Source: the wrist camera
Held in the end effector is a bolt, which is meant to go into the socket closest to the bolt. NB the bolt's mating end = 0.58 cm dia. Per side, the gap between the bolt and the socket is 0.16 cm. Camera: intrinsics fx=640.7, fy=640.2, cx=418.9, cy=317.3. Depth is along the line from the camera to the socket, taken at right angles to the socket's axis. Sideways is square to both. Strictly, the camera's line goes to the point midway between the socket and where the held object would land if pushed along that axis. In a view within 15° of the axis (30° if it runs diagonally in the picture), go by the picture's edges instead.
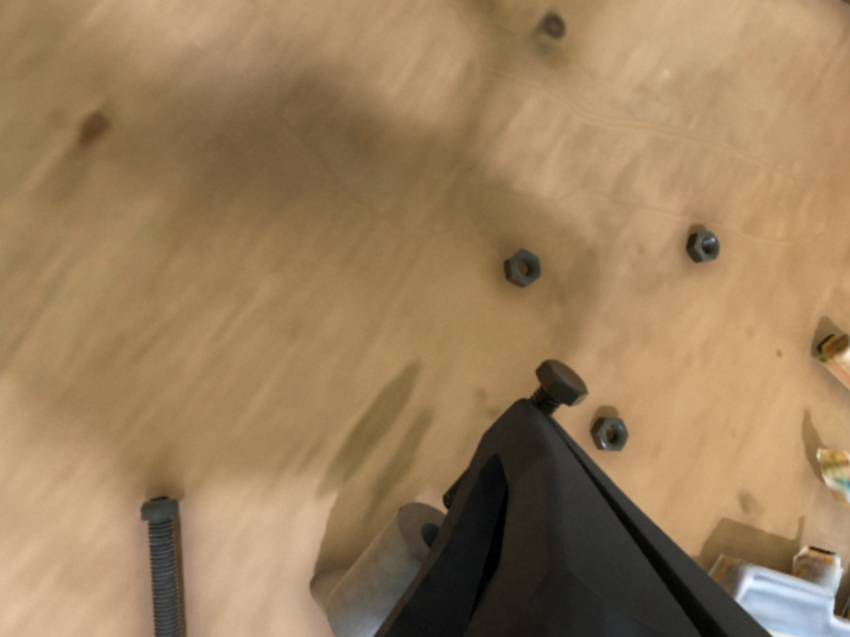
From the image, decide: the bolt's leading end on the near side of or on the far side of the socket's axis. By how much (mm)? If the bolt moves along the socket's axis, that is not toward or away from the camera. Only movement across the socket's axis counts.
far side, 6.3 mm
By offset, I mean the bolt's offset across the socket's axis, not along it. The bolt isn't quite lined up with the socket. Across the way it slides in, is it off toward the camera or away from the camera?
away
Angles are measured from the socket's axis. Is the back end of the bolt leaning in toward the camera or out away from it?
toward
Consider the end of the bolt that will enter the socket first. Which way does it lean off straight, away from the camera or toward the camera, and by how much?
Away from the camera, 3°
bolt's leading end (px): [452, 505]
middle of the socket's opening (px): [437, 539]
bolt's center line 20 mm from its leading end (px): [505, 445]
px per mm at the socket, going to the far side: 2.5
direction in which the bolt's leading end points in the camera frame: [-0.55, 0.75, 0.38]
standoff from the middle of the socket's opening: 5.0 mm
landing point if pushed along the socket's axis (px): [439, 520]
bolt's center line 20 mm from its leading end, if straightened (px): [505, 442]
